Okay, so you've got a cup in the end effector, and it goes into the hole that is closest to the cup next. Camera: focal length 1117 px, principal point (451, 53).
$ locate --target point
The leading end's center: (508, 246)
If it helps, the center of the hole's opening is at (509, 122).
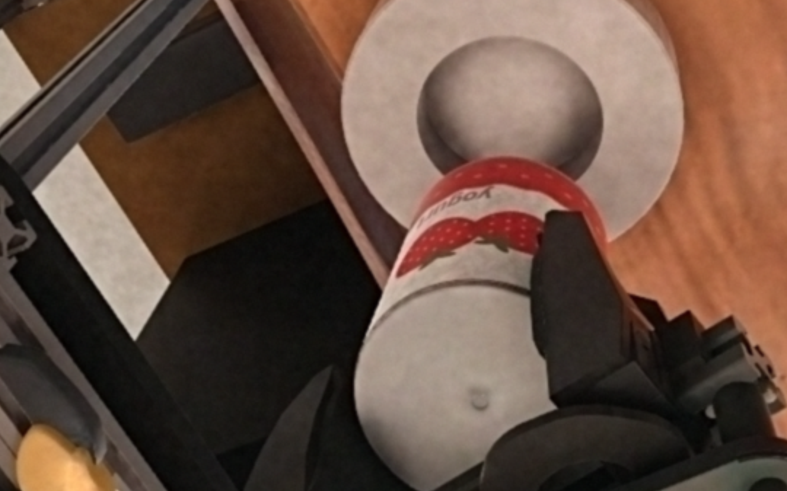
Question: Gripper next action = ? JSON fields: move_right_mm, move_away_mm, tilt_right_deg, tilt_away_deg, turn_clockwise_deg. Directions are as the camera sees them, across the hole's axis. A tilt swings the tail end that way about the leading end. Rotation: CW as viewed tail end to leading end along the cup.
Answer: {"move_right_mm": -4.4, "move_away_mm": -14.5, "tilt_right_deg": 1, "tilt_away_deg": 7, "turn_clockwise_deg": 0}
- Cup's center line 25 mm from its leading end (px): (498, 301)
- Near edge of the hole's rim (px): (522, 37)
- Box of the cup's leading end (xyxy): [412, 155, 606, 333]
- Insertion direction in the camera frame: [0.13, -0.40, 0.91]
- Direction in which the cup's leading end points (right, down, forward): [0.13, -0.28, 0.95]
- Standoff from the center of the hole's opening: 31 mm
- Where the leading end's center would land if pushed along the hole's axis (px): (518, 176)
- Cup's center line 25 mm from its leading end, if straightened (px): (498, 315)
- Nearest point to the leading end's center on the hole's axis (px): (497, 187)
